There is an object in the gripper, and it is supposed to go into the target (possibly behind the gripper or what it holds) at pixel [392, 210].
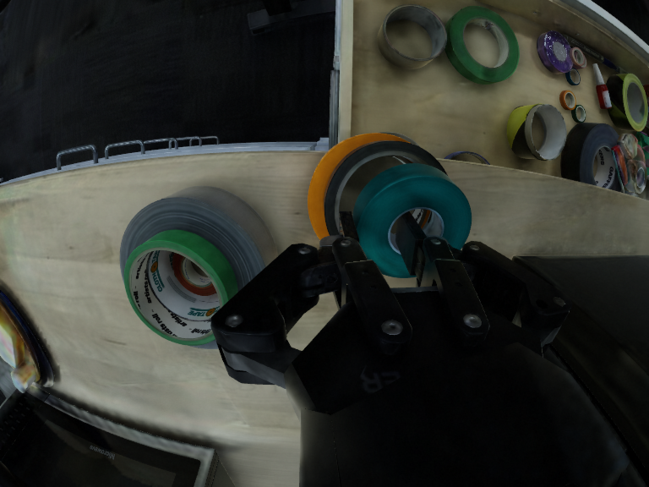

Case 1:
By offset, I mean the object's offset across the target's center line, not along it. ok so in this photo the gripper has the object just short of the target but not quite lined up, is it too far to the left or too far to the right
too far to the right
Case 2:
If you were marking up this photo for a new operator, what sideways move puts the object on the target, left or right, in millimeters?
Left, 7.1 mm
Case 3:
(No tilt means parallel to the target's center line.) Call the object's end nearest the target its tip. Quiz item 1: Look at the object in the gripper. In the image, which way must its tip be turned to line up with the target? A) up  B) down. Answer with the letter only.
B
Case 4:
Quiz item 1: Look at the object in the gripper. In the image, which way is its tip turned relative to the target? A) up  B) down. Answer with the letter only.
A
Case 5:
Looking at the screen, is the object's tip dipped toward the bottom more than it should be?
No
